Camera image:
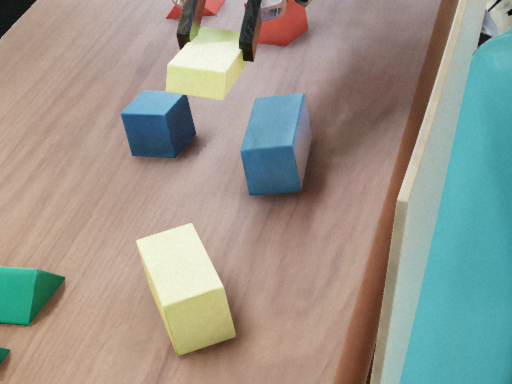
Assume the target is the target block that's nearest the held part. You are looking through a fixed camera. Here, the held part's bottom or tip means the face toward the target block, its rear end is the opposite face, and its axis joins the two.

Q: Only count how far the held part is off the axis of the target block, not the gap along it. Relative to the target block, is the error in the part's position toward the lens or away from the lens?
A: Toward the lens
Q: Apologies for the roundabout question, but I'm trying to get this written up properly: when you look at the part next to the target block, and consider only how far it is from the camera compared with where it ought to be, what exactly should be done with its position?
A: Move it farther from the camera
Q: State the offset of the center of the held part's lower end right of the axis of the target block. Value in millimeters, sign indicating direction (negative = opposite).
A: -27.5
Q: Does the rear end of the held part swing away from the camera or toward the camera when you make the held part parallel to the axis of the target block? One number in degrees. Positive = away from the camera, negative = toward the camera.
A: -9.0
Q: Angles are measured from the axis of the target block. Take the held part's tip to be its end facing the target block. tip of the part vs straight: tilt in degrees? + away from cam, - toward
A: -9.0°
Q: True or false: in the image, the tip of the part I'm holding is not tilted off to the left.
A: False
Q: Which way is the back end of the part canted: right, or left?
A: It's canted right.
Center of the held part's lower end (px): (210, 74)
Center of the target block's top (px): (273, 120)
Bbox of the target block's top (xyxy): [238, 92, 305, 150]
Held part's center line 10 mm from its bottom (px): (212, 56)
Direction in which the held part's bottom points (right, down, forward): [-0.10, 0.93, 0.35]
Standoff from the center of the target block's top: 35.6 mm
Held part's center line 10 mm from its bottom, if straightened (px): (206, 57)
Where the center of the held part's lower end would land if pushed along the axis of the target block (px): (224, 133)
